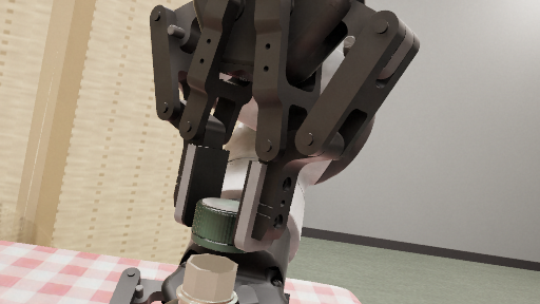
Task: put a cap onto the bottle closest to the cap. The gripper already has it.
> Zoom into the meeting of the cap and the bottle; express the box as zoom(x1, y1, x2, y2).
zoom(140, 164, 280, 304)
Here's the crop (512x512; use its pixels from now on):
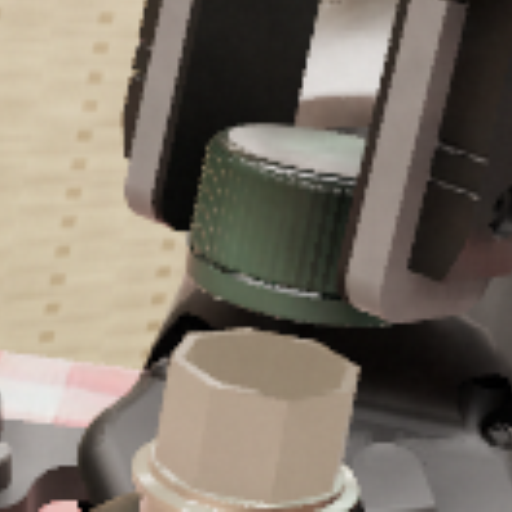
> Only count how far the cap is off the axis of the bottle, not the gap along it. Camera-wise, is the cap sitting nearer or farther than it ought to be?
nearer
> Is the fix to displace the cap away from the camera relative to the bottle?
Yes
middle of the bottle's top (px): [266, 362]
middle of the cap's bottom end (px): [303, 286]
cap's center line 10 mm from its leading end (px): [318, 209]
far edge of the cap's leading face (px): [308, 255]
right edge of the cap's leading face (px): [420, 307]
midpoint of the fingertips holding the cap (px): [310, 208]
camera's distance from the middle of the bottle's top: 22.1 cm
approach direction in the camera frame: [-0.18, 0.98, 0.10]
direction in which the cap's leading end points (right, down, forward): [-0.19, 0.98, 0.07]
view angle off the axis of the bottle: 69.9 deg
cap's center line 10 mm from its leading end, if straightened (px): [316, 209]
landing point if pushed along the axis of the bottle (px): [288, 375]
